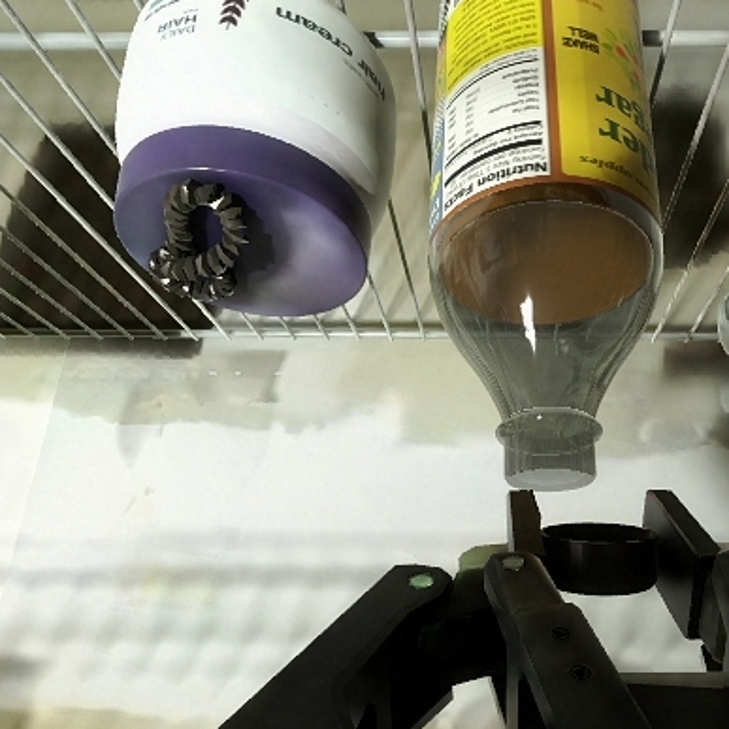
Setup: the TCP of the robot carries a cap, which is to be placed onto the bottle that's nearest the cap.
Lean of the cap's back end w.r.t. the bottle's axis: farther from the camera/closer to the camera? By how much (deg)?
21° farther
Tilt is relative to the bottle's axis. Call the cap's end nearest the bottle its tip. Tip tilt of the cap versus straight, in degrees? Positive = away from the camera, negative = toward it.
-21°
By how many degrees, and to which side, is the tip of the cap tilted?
2° to the right
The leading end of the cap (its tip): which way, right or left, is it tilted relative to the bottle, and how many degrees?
Right, 2°
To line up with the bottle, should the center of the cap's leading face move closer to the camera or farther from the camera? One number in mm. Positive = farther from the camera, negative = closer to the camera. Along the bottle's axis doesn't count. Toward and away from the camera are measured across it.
1.7
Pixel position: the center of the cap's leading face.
[597, 531]
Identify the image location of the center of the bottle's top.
[549, 481]
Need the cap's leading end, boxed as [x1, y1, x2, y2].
[537, 522, 657, 543]
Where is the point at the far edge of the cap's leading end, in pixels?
[595, 522]
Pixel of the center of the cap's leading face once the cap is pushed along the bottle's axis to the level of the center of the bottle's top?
[595, 479]
